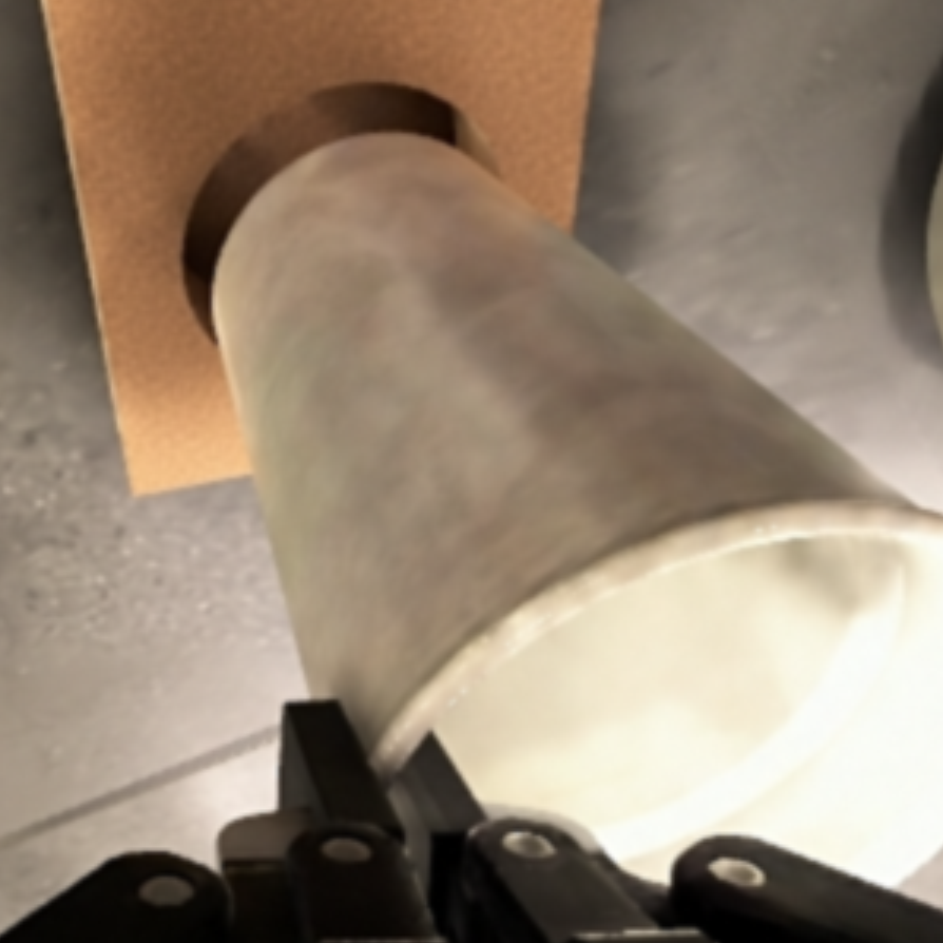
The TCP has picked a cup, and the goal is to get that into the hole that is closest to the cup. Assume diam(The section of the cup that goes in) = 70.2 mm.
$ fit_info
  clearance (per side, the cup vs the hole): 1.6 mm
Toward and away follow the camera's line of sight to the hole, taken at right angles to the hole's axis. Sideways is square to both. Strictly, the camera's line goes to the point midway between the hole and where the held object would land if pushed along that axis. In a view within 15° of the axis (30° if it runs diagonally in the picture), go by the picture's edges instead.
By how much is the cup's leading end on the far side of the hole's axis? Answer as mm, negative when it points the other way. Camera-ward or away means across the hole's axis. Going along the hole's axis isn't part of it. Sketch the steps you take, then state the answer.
Leading end at (359, 280), hole at (343, 245)
Gap along the axis ≈ 16.3 mm
Pushed straight in, it lands at (340, 242)
Its miss has a component of 4.0 px towards the camera
Scale that way ≈ 3.78 px/mm
Offset = 4.0 / 3.78 = 1.1 mm
So: -1.1
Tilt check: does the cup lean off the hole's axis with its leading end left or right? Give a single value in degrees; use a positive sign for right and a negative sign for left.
-3
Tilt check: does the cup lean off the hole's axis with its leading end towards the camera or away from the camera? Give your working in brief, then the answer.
If it were straight, the cup would be seen about 35° from end-on
It's seen about 32° from end-on
Its rear end leans 35 - 32 = 3° towards the camera, so its leading end points away from the camera
So: Away
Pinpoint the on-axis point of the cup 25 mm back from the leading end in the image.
(395, 336)
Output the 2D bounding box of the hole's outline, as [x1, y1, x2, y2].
[182, 83, 503, 381]
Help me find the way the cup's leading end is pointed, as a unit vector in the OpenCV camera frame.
[-0.17, -0.63, 0.76]
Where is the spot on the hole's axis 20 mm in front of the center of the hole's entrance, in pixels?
(367, 291)
